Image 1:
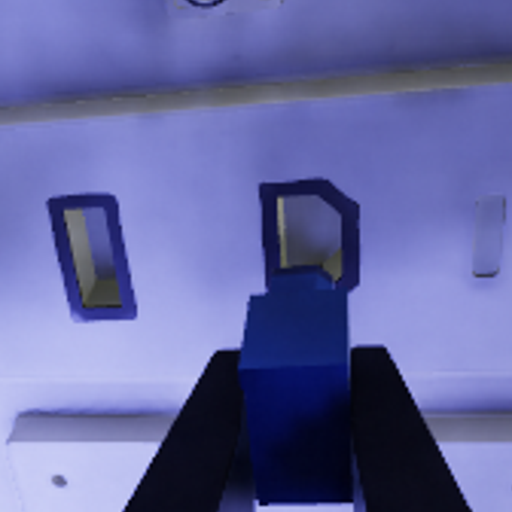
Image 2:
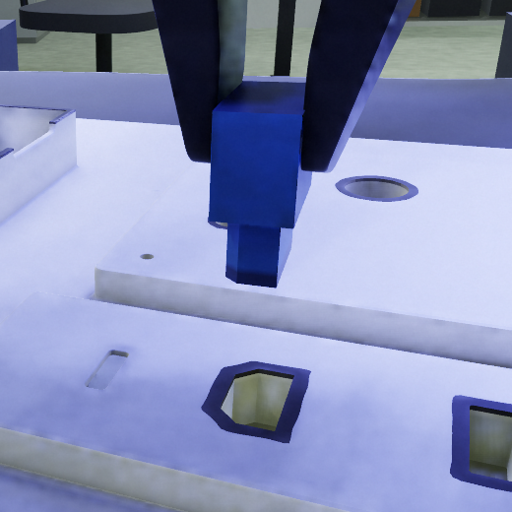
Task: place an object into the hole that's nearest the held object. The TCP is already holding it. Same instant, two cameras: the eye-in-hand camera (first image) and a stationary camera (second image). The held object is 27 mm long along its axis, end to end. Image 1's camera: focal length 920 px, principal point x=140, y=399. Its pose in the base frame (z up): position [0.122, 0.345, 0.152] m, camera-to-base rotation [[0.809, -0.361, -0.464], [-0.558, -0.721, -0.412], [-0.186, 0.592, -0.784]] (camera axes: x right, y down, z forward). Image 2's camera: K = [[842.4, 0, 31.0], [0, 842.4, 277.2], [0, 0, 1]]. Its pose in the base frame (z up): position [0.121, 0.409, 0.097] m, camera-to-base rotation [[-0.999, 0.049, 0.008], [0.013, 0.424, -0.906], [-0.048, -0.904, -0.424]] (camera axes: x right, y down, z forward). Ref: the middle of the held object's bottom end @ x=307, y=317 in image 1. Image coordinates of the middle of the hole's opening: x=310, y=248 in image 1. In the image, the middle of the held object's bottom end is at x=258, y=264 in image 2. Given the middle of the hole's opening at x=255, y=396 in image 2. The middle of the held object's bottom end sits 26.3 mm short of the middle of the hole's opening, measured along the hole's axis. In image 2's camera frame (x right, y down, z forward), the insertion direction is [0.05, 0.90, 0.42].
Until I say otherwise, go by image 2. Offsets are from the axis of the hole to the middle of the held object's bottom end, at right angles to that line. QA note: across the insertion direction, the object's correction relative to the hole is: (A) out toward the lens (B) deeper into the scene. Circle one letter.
B
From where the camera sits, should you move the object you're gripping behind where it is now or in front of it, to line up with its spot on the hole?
Behind
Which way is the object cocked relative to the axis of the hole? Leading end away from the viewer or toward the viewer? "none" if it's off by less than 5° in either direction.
none
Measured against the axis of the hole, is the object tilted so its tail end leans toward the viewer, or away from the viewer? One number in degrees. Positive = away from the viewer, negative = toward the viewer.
0.8
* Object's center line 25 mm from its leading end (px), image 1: x=300, y=430
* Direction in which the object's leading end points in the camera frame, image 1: [0.17, -0.60, 0.78]
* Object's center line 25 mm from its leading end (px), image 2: x=268, y=107
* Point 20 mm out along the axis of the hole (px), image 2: x=263, y=293
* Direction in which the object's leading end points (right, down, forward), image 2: [0.05, 0.91, 0.41]
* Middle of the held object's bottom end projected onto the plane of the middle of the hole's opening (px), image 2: x=248, y=403
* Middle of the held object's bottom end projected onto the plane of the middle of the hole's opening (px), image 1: x=314, y=232
